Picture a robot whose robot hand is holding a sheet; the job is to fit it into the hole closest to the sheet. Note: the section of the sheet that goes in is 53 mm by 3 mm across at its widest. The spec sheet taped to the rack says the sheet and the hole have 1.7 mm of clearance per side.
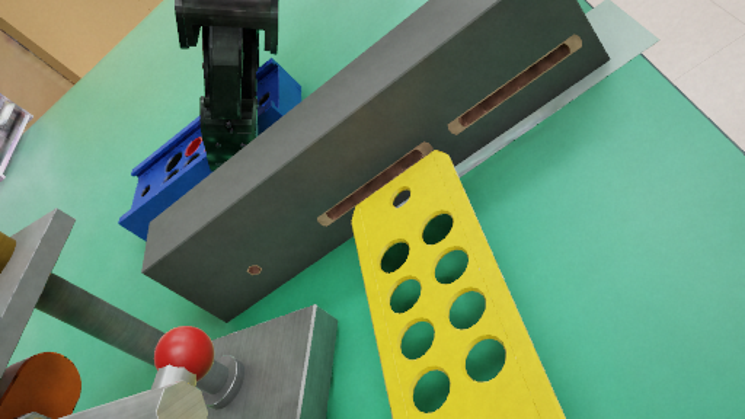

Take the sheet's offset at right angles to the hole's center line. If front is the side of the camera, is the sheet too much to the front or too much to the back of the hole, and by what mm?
Too much to the front, 13.5 mm.
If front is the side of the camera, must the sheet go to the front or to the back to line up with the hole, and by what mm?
To the back, 13.5 mm.
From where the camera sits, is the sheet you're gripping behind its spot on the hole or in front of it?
In front
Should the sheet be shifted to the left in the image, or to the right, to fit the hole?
It should be shifted to the left.
